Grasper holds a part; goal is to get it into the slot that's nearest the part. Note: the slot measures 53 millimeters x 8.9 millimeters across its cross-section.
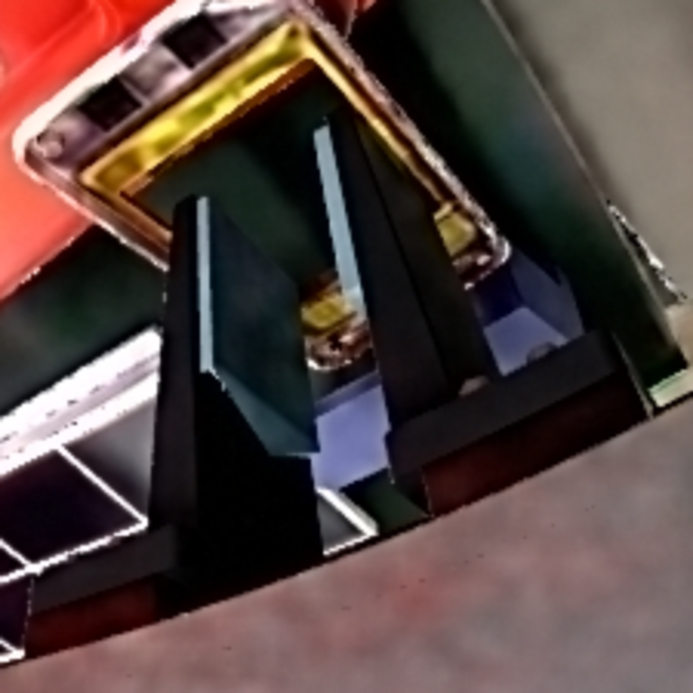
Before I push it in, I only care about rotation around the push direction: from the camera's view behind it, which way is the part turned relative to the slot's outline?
Counterclockwise

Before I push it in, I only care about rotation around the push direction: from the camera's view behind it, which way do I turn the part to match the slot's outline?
Clockwise

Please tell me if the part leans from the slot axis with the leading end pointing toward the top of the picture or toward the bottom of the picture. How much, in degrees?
5° down

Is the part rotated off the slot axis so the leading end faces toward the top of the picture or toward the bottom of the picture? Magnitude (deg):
5° down

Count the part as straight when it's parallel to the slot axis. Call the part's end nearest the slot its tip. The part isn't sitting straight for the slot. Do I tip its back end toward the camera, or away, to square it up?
Away

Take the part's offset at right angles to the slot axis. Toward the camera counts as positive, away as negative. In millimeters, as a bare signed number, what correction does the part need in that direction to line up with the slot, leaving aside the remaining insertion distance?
-14

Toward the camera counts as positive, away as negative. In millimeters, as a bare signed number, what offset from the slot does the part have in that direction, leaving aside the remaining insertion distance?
14

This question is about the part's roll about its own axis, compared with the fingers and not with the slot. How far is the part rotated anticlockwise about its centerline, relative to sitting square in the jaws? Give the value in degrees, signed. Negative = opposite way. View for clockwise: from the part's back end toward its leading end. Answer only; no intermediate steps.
+6

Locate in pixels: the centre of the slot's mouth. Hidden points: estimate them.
(359, 359)

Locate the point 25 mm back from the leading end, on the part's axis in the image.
(361, 262)

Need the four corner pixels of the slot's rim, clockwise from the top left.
(268, 391), (449, 290), (461, 322), (274, 422)

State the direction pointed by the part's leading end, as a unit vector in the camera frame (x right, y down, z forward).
[0.48, 0.52, 0.70]

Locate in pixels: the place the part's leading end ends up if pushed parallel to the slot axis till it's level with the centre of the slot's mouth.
(438, 324)

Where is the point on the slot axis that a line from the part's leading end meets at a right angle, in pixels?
(334, 347)
